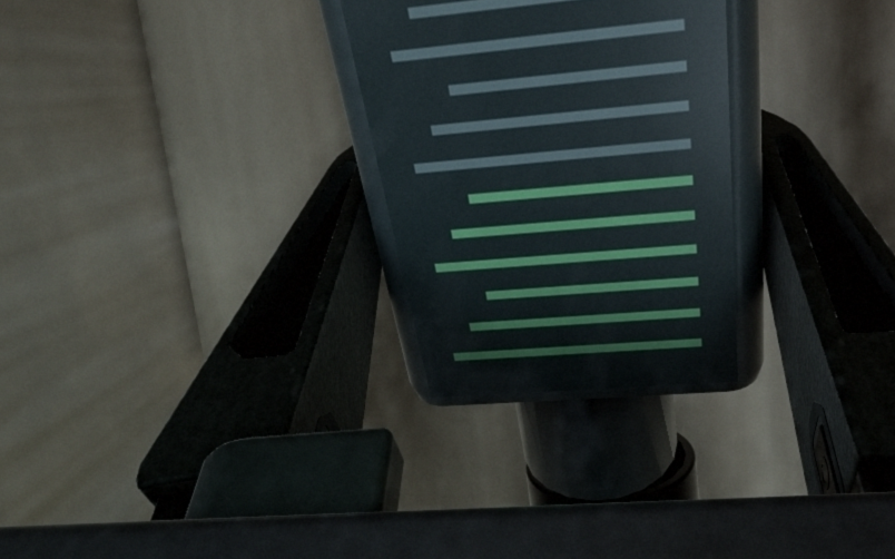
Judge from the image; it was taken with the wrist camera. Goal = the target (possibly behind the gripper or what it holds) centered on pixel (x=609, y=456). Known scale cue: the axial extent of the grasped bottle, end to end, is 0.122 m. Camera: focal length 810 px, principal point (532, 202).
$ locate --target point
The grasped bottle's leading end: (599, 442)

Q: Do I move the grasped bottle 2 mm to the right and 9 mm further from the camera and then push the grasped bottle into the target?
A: Not yet. Swing the grasped bottle's rear end 15.0° further from the camera, pivoting on its leading end. Then make that move, and push it straight in.
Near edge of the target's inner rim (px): (614, 496)
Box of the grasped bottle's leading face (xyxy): [524, 393, 677, 500]
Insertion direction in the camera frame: [0.12, 0.98, 0.17]
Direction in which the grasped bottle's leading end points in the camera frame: [0.13, 0.90, 0.42]
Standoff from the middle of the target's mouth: 8 mm
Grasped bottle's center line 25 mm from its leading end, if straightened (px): (586, 323)
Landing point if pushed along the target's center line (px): (603, 478)
